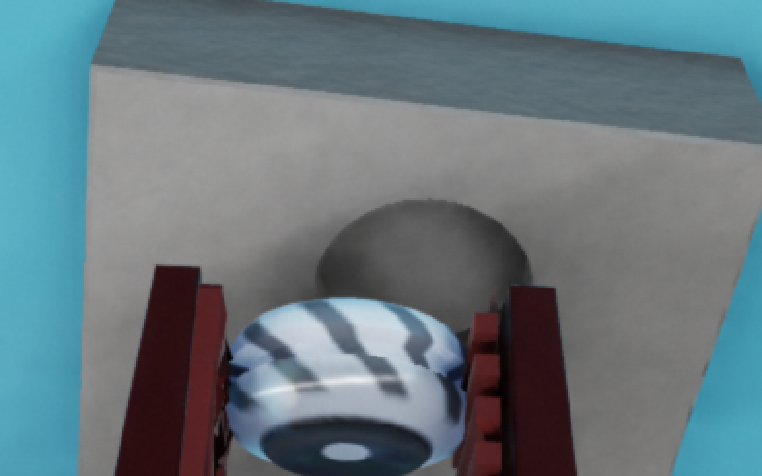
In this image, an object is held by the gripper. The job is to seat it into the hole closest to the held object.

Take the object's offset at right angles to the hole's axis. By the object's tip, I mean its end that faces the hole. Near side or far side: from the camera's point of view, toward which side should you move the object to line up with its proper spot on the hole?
Far side

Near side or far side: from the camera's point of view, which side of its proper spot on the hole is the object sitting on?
Near side

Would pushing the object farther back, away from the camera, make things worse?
No

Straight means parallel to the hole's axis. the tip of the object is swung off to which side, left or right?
right

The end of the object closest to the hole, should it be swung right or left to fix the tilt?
It should be swung left.

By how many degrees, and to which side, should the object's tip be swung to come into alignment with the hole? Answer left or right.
2 degrees, left

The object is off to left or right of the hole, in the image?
Left

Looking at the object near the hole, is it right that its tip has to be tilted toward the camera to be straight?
No
